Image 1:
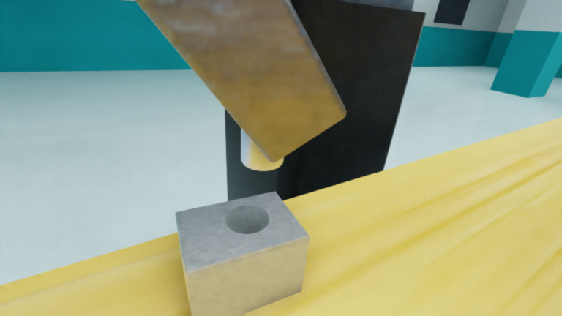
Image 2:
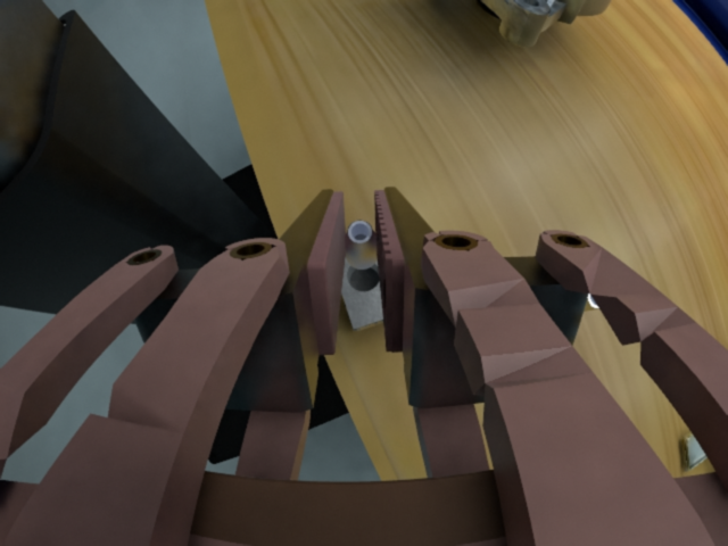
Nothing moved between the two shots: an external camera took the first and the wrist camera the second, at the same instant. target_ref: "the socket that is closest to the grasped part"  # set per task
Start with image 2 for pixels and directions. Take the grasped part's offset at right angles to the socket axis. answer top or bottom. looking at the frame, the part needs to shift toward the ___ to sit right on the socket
bottom

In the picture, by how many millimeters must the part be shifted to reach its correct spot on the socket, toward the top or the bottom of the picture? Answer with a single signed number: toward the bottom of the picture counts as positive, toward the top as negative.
+3.9 mm
